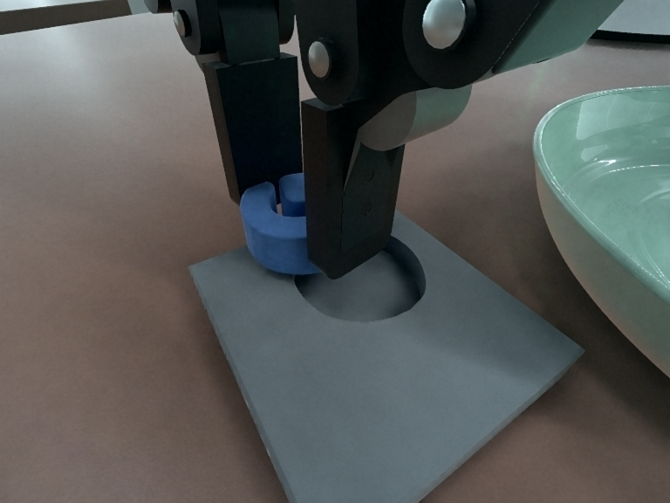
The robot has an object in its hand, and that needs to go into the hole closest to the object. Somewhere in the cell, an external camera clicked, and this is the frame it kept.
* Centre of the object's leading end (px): x=301, y=237
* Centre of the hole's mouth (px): x=356, y=269
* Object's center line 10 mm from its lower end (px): x=299, y=207
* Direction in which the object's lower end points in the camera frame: [-0.01, 0.76, 0.65]
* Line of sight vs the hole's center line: 46 deg
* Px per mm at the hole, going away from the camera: 2.7
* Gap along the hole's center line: 0.002 m
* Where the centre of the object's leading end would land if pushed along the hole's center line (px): x=302, y=243

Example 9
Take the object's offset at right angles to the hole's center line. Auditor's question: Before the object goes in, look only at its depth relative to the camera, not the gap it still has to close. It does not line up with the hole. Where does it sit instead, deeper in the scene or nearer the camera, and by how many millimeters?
Deeper in the scene, 11 mm

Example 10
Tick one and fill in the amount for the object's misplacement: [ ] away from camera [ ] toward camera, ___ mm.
Away from camera, 11 mm

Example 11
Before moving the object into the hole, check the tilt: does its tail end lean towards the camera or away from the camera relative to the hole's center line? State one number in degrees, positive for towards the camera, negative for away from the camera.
-1

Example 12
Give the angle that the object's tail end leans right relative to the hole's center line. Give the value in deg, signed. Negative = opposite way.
0
